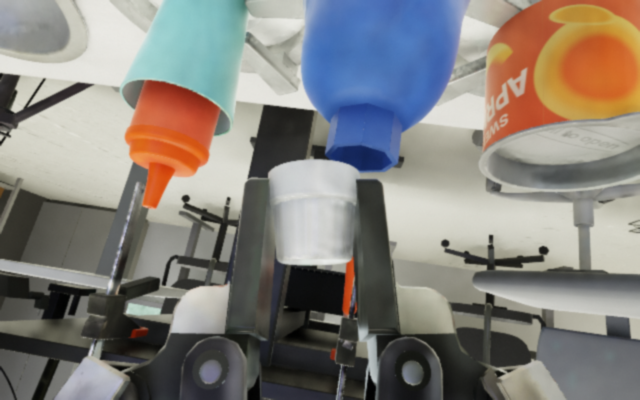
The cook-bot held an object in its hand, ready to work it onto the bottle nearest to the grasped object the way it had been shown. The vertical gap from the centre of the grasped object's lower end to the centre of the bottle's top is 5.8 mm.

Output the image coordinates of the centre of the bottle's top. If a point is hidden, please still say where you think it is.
[361, 159]
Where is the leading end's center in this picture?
[313, 174]
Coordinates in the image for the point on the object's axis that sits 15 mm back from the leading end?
[314, 229]
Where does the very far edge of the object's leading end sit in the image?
[314, 188]
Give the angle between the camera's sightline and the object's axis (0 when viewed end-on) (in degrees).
71
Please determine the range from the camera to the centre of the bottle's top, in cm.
10.0 cm
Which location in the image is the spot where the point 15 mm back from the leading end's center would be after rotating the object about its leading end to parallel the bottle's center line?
[304, 228]
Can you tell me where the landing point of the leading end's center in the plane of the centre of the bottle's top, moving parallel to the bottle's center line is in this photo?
[317, 155]
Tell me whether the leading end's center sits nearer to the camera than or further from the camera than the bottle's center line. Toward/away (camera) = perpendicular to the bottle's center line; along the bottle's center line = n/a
Further
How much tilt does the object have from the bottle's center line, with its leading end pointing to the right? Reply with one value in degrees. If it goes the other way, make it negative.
-10
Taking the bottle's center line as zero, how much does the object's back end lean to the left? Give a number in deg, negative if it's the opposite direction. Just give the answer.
-10
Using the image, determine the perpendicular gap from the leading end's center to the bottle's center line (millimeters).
12
